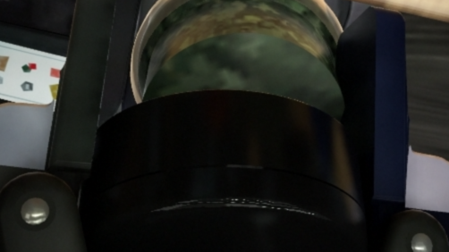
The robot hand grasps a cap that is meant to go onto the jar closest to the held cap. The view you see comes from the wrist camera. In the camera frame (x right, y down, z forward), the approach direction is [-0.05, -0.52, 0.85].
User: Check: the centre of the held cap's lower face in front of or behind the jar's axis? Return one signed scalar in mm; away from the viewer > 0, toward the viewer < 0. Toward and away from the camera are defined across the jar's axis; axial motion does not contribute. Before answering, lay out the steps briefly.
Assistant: Leading end at (223, 163), jar at (243, 125)
Gap along the axis ≈ 11.7 mm
Pushed straight on, it lands at (223, 128)
Its miss has a component of 2.5 px away from the viewer
Scale that way ≈ 4.12 px/mm
Offset = 2.5 / 4.12 = 0.6 mm
So: 0.6
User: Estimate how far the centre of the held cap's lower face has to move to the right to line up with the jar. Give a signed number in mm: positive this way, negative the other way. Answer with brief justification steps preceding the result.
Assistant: Leading end at (223, 163), jar at (243, 125)
Gap along the axis ≈ 11.7 mm
Pushed straight on, it lands at (223, 128)
Its miss has a component of 20.3 px to the left
Scale that way ≈ 4.98 px/mm
Offset = 20.3 / 4.98 = 4.1 mm
So: 4.1
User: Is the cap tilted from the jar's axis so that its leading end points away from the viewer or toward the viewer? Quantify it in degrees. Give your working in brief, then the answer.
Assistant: If it were straight, the cap would be seen about 37° from end-on
It's seen about 62° from end-on
Its rear end leans 62 - 37 = 25° away from the viewer, so its leading end points toward the viewer
So: toward, 25°
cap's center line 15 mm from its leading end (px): (222, 240)
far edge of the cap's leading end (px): (226, 218)
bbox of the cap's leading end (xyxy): [86, 88, 356, 218]
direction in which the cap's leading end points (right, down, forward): [-0.03, -0.83, 0.56]
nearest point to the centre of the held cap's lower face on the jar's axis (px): (245, 160)
